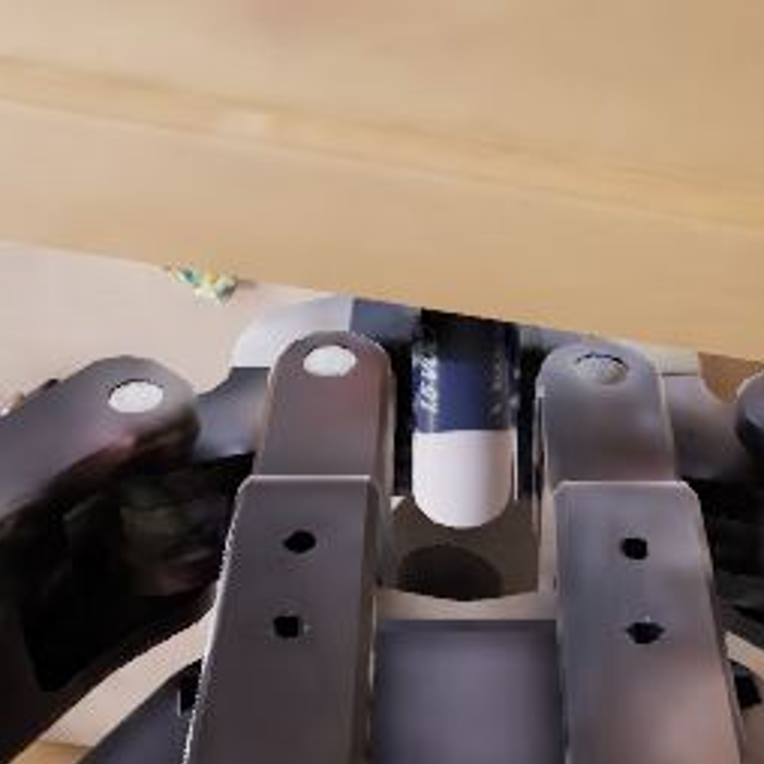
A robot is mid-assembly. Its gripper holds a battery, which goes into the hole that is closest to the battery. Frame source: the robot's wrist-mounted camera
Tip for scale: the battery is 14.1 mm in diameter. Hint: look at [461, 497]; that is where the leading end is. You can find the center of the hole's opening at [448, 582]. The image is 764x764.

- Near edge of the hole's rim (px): [441, 620]
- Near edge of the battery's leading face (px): [455, 533]
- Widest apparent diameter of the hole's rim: 110 px
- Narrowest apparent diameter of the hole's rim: 75 px
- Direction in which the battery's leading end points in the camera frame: [-0.01, 0.75, 0.66]
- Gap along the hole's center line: 11.2 mm
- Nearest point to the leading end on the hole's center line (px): [459, 525]
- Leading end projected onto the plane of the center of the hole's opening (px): [451, 554]

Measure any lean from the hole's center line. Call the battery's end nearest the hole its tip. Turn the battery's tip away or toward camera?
toward

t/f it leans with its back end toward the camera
true

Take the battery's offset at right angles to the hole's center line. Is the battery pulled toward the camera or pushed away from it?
pushed
